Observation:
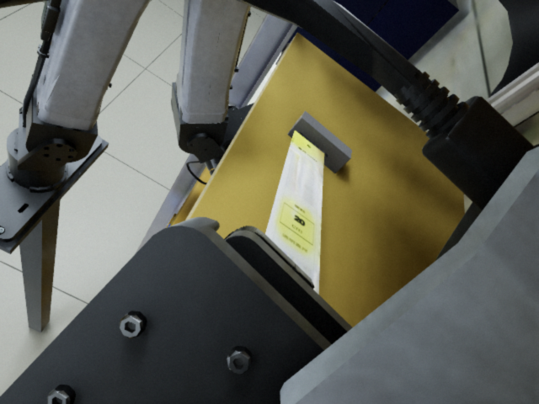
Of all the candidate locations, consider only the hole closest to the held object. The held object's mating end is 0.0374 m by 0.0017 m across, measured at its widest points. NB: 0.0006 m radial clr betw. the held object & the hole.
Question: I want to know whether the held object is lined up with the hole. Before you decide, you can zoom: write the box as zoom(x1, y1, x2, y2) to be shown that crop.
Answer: zoom(240, 100, 360, 220)
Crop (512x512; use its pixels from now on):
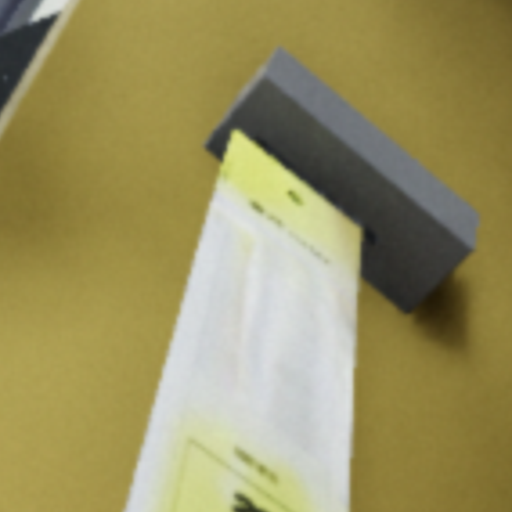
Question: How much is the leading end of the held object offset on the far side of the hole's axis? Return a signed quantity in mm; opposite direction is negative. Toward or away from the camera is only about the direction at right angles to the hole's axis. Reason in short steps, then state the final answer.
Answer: Leading end at (298, 181), hole at (315, 190)
Gap along the axis ≈ 13.0 mm
Pushed straight in, it lands at (305, 161)
Its miss has a component of 23.6 px towards the camera
Scale that way ≈ 4.03 px/mm
Offset = 23.6 / 4.03 = 5.9 mm
So: -5.9
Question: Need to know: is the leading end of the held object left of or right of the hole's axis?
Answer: Left
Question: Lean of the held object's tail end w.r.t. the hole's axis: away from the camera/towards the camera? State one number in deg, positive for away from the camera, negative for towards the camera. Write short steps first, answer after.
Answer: Leading end at (298, 181)
50 mm back along its center line: (285, 266)
If it were straight, that would be at (262, 268)
The difference has a component of 9.8 px towards the camera
At about 4.58 px/mm, that's 9.8 / 4.58 = 2.1 mm
Its tail end leans asin(2.1 / 50) = 2° that way, so its leading end points away from the camera
So: -2
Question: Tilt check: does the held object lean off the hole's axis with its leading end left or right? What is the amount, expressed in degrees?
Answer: 5 degrees left
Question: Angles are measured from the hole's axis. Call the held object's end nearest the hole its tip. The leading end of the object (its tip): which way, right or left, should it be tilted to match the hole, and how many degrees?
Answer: Right, 5°
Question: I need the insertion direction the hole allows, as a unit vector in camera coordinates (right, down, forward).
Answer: [0.24, -0.49, 0.84]
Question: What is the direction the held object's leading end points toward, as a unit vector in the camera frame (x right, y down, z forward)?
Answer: [0.15, -0.48, 0.86]
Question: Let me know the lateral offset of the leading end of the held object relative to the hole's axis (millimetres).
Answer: 7.5
